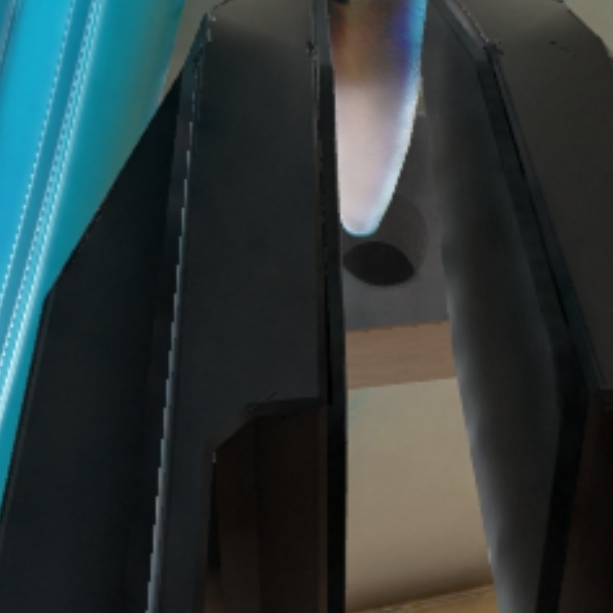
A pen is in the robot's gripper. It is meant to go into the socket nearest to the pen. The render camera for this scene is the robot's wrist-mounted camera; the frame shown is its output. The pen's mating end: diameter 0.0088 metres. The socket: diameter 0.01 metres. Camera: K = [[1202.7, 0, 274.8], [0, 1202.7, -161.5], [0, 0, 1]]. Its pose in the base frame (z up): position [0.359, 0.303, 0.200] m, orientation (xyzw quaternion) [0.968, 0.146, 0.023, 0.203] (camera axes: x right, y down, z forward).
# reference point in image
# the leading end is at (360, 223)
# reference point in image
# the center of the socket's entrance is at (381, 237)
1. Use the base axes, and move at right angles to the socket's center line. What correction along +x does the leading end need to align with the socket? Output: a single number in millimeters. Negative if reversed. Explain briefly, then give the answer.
Move right ≈ 2.3 mm, along [0.96, 0.25, 0.12]
Move to the far side ≈ 0.0 mm, along [-0.03, 0.55, -0.84]
x: 2.3 × 0.96 + 0.0 × -0.03 = 2.2 mm
=> +2.2
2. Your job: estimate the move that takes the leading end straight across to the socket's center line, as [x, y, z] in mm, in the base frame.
[2.2, 0.6, 0.3]
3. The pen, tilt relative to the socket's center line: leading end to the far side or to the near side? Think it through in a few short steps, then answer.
Leading end at (360, 223)
30 mm back along its center line: (372, 42)
If it were straight, that would be at (367, 115)
The difference has a component of 77.5 px to the far side
At about 11.09 px/mm, that's 77.5 / 11.09 = 7.0 mm
Its back end leans asin(7.0 / 30) = 13° that way, so its leading end points to the near side
=> near side
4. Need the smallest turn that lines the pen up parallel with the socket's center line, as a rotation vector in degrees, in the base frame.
[13, 4, 1]
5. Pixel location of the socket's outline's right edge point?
(429, 243)
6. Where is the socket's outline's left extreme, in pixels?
(333, 231)
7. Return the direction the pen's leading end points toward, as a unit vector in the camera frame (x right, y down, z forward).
[0.01, 0.74, 0.68]
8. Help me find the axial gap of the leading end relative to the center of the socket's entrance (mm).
3.9 mm
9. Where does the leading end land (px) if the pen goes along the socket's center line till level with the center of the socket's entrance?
(359, 234)
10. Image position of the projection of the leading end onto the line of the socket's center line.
(382, 226)
